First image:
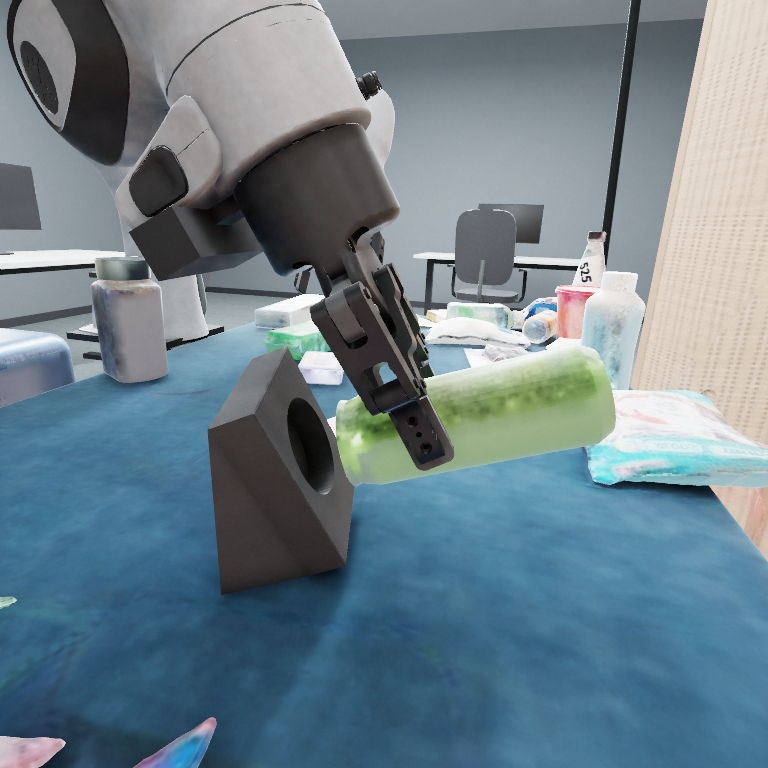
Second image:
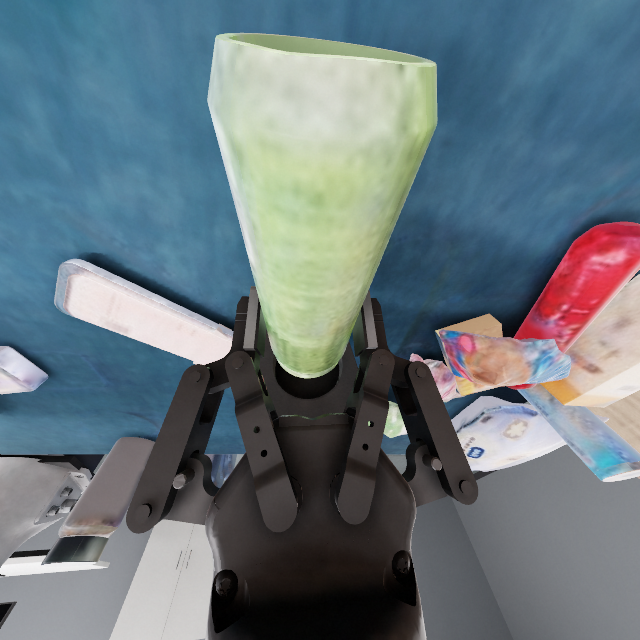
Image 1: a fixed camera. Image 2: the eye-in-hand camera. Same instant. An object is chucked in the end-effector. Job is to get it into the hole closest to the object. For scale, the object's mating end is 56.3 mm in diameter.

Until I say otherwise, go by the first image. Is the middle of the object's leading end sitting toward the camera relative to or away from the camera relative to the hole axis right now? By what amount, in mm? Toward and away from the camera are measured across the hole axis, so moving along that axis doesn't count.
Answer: away, 2.1 mm
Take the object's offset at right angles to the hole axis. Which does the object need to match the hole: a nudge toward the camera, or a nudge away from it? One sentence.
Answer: It needs a nudge toward the camera.
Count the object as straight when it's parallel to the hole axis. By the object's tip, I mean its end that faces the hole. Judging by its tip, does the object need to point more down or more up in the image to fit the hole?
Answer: down
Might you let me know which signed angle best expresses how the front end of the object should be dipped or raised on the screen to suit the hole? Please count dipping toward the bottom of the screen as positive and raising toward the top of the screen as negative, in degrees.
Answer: +6°
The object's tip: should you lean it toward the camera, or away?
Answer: away
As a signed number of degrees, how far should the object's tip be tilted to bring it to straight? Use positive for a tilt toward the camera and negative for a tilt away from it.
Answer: -2°
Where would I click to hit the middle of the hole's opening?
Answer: [312, 445]
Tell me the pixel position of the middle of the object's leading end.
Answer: [348, 443]
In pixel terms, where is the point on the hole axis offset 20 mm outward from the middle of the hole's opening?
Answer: [342, 435]
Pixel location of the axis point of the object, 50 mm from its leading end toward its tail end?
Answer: [429, 426]
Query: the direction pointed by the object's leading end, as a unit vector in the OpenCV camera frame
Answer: [-0.96, 0.22, 0.17]
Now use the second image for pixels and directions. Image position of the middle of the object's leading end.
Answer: [308, 346]
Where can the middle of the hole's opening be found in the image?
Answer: [308, 362]
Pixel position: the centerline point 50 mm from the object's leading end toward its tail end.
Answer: [311, 308]
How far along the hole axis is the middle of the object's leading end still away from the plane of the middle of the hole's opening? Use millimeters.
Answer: 21.7 mm
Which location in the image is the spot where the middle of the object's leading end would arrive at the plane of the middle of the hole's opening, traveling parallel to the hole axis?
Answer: [307, 355]
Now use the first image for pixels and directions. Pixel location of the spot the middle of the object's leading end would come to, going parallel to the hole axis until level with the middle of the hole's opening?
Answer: [316, 453]
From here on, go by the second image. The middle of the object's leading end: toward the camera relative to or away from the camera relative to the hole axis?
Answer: away
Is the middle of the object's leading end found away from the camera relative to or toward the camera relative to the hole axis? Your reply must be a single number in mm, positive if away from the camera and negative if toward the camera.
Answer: 6.1
